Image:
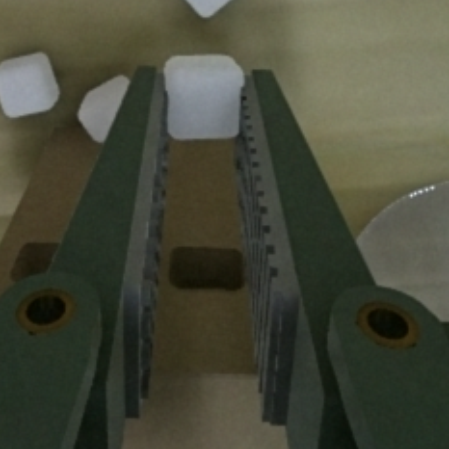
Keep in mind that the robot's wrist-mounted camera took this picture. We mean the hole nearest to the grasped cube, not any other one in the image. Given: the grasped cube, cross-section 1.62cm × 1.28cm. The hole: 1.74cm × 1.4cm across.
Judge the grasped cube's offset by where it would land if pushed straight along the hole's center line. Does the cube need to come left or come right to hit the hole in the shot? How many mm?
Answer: Right, 2.1 mm

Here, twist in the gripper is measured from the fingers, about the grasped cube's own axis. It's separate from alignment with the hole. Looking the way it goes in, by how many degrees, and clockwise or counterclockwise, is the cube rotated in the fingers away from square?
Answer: It's rotated 9° counterclockwise away from square.

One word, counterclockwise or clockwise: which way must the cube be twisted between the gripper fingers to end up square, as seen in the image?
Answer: clockwise

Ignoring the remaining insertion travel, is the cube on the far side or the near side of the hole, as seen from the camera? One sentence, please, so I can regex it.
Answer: It is on the far side.

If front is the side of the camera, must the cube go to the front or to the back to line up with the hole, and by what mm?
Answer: To the front, 6.9 mm.

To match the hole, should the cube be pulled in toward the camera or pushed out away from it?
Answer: Pulled in

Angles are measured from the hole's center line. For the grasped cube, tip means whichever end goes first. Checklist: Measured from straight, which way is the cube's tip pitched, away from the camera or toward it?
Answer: The tip is pitched 4° toward the camera.

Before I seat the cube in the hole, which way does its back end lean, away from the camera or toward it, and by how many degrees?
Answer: Away from the camera, by 4 degrees.

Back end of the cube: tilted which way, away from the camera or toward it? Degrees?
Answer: Away from the camera, 4°

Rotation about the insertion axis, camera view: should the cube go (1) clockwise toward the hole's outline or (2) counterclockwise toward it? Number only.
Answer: 1
